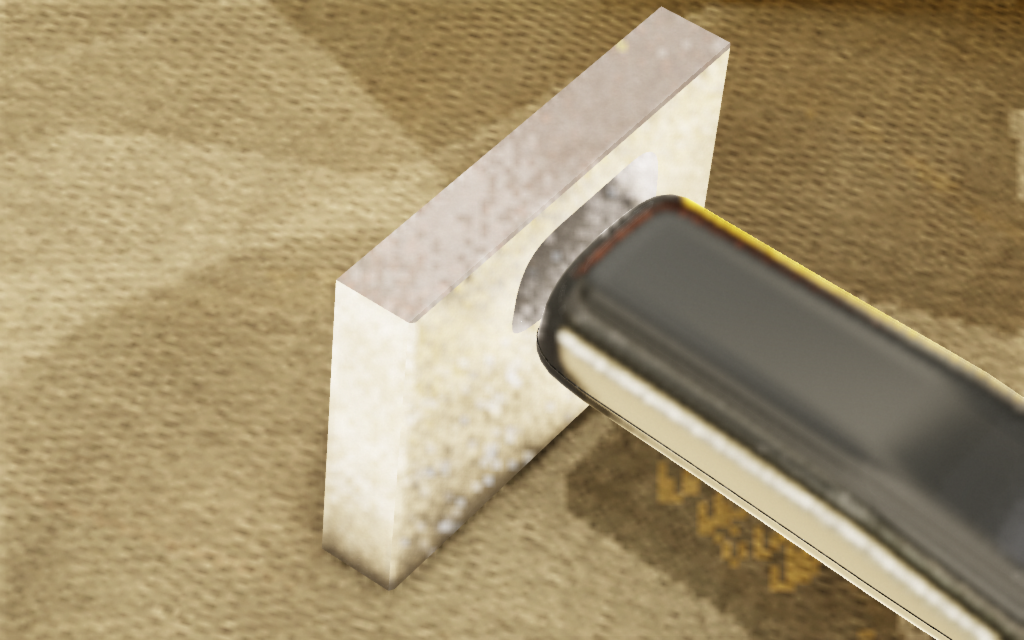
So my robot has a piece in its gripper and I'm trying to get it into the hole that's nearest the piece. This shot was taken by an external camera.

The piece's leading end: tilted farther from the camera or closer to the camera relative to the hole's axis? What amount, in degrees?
3° closer
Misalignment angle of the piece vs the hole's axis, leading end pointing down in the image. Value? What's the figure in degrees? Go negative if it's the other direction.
-3
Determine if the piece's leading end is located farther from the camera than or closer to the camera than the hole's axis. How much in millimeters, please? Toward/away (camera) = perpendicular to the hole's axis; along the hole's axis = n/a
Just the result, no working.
7.0 mm closer
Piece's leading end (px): [590, 263]
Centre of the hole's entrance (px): [587, 240]
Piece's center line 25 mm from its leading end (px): [706, 336]
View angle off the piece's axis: 72°
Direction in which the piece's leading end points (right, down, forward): [-0.79, -0.52, 0.32]
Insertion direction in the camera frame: [-0.80, -0.47, 0.38]
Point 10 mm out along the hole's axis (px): [633, 265]
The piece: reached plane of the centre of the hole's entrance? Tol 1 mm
No
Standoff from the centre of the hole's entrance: 5.4 mm
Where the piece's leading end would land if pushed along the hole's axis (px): [566, 249]
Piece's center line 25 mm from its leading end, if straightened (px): [707, 329]
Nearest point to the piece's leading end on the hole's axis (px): [612, 254]
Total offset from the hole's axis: 7.7 mm
